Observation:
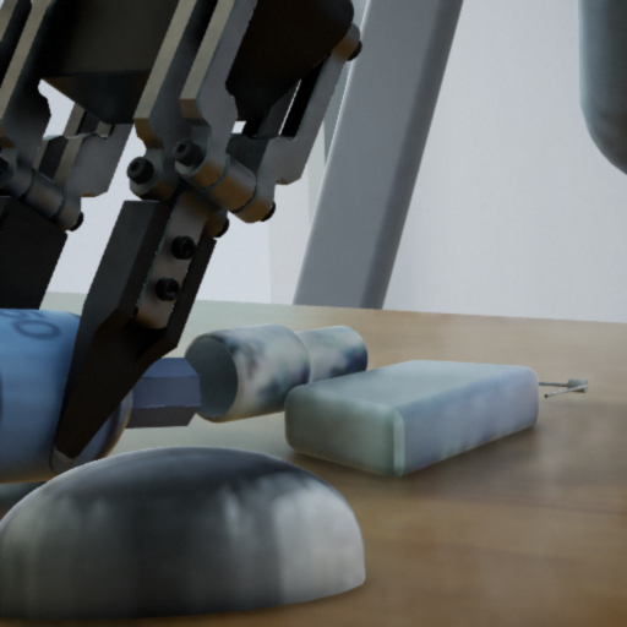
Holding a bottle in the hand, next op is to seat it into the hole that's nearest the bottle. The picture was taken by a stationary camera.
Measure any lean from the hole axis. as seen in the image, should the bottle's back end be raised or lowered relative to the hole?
it should be lowered.

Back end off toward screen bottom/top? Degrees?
Toward screen top, 6°

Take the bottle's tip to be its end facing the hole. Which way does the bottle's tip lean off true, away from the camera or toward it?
Away

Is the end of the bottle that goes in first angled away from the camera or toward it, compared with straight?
away

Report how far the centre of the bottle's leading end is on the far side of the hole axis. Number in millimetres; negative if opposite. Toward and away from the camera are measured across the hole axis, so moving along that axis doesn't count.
4

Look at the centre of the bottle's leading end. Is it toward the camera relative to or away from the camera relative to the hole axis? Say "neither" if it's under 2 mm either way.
Away
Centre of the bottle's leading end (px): (176, 392)
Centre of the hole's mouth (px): (209, 377)
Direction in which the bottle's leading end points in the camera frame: [0.67, 0.01, 0.74]
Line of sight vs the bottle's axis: 46°
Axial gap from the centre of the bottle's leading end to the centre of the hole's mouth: 8 mm
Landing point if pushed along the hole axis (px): (199, 388)
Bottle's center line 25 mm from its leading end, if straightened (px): (97, 405)
